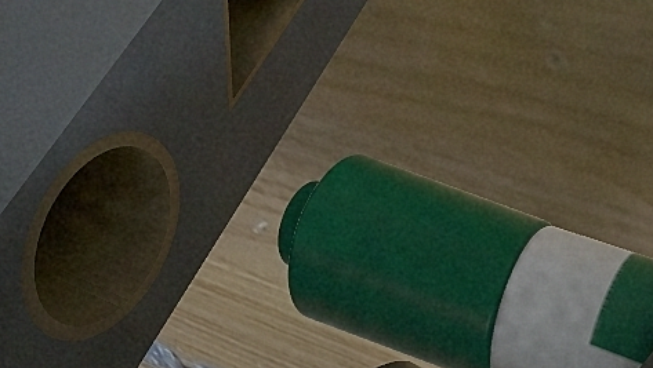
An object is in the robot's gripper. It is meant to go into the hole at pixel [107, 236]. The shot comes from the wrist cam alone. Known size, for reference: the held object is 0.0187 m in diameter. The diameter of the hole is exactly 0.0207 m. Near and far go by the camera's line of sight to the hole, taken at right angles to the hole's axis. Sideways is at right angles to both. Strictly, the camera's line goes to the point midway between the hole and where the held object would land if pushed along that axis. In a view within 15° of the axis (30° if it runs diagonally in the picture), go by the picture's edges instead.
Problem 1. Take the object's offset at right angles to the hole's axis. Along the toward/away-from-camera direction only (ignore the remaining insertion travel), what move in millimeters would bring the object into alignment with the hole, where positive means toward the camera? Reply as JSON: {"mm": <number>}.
{"mm": 8.7}

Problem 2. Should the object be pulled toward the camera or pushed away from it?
pulled

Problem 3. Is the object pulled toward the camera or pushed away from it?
pushed

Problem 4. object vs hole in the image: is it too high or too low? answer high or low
high

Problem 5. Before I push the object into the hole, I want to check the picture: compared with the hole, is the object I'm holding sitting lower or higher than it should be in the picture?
higher

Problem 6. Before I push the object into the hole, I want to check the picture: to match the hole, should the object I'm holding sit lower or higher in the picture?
lower
